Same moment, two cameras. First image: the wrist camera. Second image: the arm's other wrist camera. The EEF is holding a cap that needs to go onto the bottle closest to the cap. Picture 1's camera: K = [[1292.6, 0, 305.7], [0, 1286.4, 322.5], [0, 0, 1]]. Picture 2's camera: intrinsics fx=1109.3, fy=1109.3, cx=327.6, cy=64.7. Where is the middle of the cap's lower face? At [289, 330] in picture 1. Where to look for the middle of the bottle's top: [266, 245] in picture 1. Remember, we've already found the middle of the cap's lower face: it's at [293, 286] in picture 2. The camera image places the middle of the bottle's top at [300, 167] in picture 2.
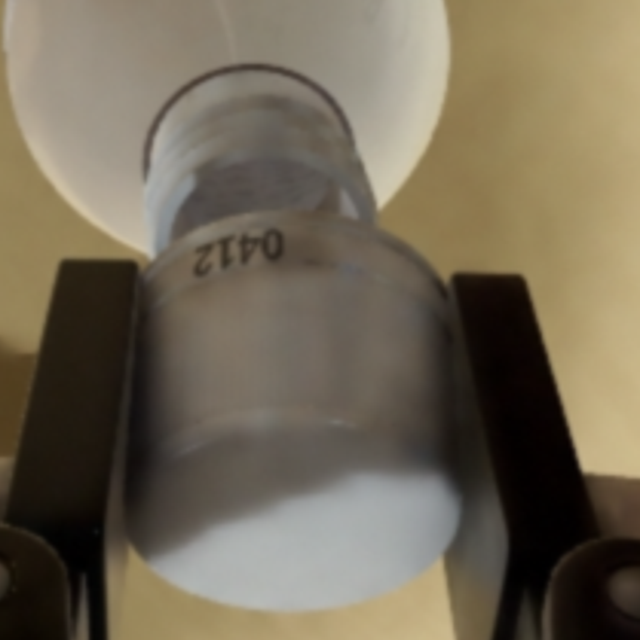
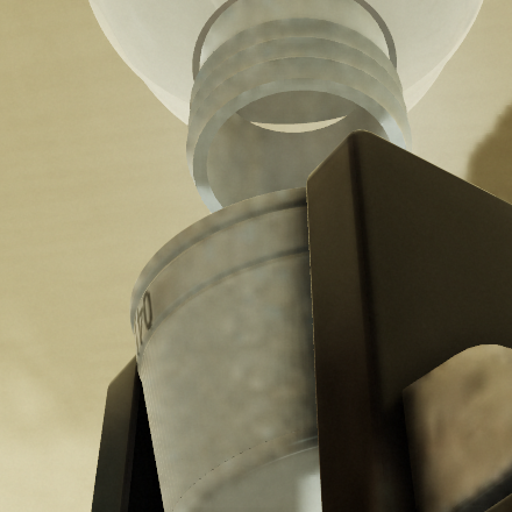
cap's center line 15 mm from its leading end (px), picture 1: [290, 451]
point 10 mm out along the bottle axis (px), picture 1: [274, 291]
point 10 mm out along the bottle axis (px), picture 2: [303, 224]
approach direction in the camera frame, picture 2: [-0.06, -0.55, 0.84]
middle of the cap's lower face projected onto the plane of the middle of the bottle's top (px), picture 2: [287, 158]
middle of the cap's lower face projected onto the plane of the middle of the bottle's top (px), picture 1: [269, 230]
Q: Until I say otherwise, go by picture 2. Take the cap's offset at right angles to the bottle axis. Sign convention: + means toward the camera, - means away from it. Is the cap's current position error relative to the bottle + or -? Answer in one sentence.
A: The error is +.
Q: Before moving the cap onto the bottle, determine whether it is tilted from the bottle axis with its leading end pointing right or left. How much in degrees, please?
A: 8° left
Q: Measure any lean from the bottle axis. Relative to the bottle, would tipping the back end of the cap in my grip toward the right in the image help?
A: No
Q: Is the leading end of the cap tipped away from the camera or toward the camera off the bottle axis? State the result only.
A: toward
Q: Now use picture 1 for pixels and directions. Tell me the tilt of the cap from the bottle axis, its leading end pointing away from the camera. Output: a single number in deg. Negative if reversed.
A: -13
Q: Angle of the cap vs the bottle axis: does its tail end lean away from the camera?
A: yes
